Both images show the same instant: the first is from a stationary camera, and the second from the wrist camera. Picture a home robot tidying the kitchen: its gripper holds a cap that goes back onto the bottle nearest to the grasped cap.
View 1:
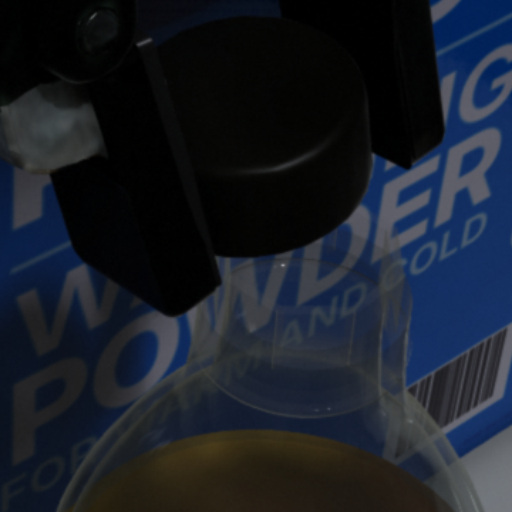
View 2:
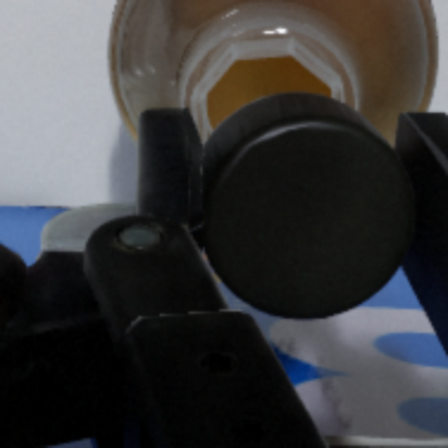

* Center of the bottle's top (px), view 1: [309, 250]
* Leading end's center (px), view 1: [250, 170]
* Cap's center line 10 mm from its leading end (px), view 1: [244, 110]
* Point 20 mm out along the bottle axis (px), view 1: [324, 123]
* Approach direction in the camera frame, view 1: [-0.07, 0.71, 0.70]
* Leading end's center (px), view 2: [292, 192]
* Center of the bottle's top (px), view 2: [269, 124]
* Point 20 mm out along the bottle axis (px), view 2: [268, 154]
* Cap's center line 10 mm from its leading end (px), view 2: [305, 214]
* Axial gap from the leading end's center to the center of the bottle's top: 9.3 mm
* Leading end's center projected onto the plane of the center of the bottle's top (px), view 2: [291, 176]
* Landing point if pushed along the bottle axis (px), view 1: [245, 228]
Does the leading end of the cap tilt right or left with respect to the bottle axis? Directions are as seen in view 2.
Left
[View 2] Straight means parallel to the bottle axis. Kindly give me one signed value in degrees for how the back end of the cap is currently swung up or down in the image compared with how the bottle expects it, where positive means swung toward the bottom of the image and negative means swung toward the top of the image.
+2°
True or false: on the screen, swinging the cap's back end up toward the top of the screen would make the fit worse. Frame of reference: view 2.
False
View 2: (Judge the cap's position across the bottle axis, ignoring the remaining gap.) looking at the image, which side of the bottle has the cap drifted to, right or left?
right
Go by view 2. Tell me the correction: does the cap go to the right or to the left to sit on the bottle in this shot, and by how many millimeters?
To the left, 3.6 millimeters
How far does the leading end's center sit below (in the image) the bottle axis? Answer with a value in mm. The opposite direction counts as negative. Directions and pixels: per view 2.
8.0
